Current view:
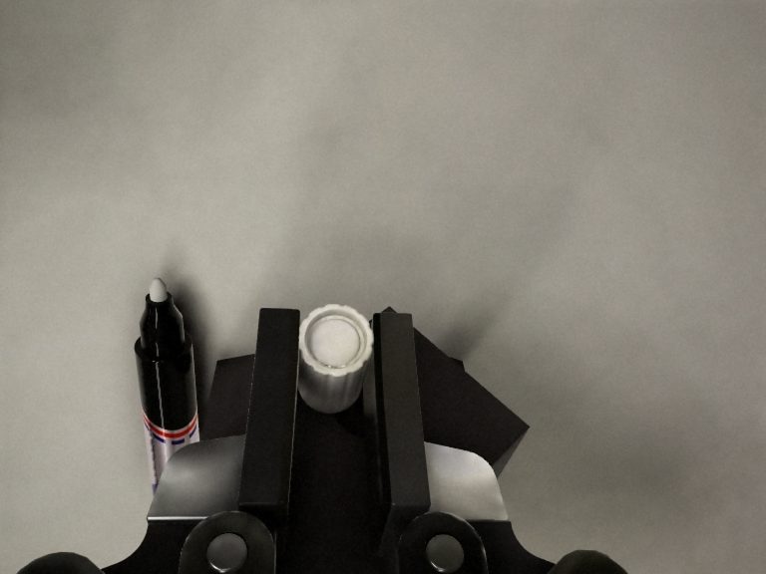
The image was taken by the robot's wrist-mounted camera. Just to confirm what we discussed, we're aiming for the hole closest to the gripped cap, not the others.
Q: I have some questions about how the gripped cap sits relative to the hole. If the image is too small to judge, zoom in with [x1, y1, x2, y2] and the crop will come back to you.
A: [190, 210, 460, 480]
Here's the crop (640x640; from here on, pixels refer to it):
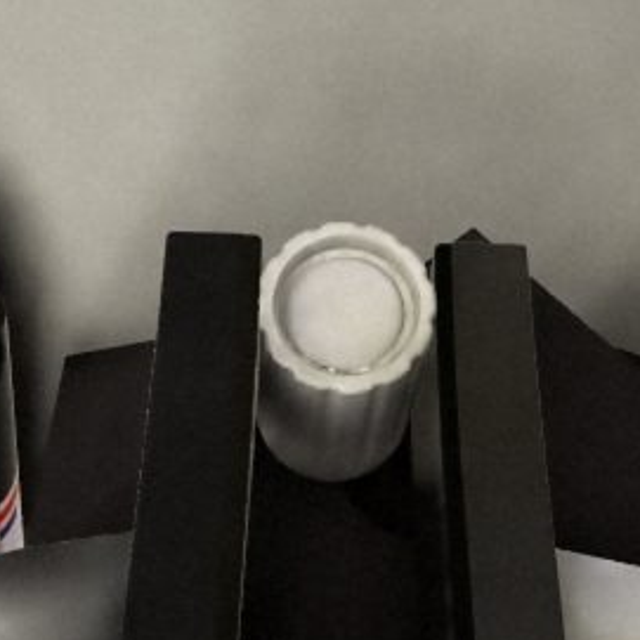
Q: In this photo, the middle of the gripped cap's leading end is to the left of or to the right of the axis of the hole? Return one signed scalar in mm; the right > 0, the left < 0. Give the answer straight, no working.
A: -8.4
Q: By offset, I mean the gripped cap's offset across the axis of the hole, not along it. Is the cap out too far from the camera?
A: Yes
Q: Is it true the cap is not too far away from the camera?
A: No
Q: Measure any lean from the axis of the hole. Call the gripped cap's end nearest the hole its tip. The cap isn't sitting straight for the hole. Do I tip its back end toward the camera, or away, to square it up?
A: Away
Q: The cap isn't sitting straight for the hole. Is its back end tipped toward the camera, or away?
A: Toward
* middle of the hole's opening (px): (420, 465)
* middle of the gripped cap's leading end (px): (332, 405)
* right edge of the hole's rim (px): (499, 478)
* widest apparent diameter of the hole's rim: 161 px
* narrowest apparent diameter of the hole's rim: 141 px
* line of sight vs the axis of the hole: 30°
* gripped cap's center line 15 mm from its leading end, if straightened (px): (345, 307)
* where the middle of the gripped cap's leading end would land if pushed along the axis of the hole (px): (330, 424)
